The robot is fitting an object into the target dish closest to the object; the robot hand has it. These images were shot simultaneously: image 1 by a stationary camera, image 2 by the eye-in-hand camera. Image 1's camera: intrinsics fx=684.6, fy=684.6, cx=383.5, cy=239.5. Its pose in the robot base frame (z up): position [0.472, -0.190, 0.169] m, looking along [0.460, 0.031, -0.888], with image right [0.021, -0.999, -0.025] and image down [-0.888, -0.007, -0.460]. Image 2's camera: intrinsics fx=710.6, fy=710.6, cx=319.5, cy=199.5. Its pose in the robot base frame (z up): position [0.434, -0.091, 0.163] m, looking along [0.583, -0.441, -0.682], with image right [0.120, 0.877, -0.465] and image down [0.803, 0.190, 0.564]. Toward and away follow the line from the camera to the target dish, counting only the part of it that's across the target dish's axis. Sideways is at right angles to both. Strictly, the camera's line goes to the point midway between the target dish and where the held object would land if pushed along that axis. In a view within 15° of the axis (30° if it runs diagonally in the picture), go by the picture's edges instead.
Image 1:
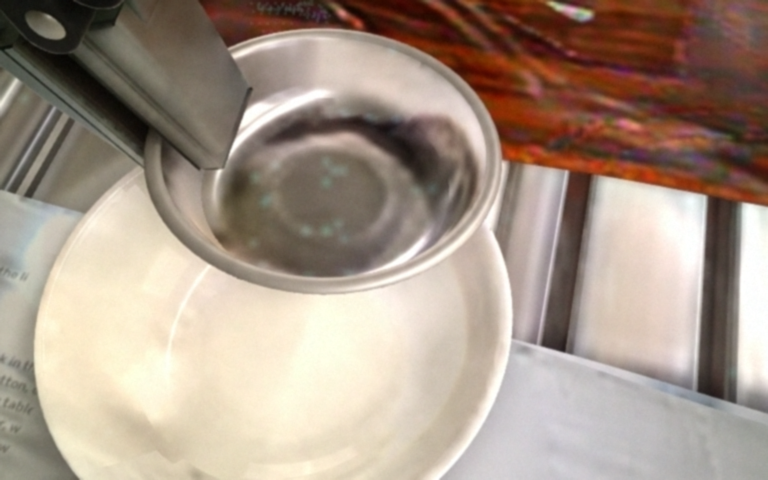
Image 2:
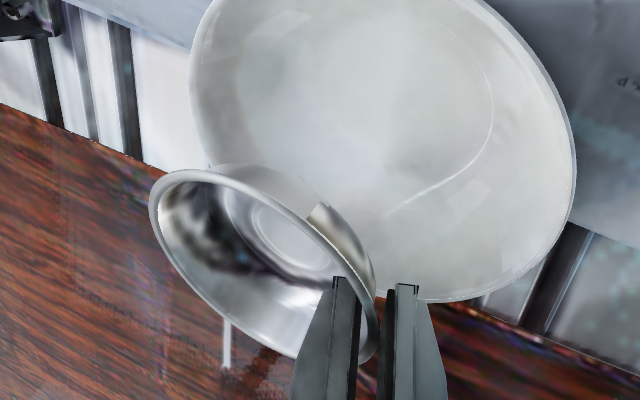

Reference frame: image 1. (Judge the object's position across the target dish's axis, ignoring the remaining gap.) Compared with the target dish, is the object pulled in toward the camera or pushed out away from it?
Pushed out
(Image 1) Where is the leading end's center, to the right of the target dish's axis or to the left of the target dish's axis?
Right
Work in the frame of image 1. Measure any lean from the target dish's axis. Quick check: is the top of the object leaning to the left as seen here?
No.
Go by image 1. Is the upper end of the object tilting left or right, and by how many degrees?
Right, 7 degrees
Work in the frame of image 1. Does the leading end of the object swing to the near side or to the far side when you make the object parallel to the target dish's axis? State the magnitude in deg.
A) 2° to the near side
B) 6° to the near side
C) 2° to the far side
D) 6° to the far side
D
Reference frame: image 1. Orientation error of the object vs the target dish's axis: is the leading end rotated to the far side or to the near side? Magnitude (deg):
Near side, 6°
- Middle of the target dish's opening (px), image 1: (272, 299)
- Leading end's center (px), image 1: (326, 193)
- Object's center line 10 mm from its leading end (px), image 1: (326, 160)
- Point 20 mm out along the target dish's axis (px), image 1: (254, 259)
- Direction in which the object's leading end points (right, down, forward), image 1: [-0.06, 0.57, 0.82]
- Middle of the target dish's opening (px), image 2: (359, 151)
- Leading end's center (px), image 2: (291, 234)
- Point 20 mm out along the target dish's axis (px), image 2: (321, 197)
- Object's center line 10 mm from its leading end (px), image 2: (269, 262)
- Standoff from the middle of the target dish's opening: 17 mm
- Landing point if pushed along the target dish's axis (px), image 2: (323, 196)
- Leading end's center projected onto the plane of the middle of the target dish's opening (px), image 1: (334, 232)
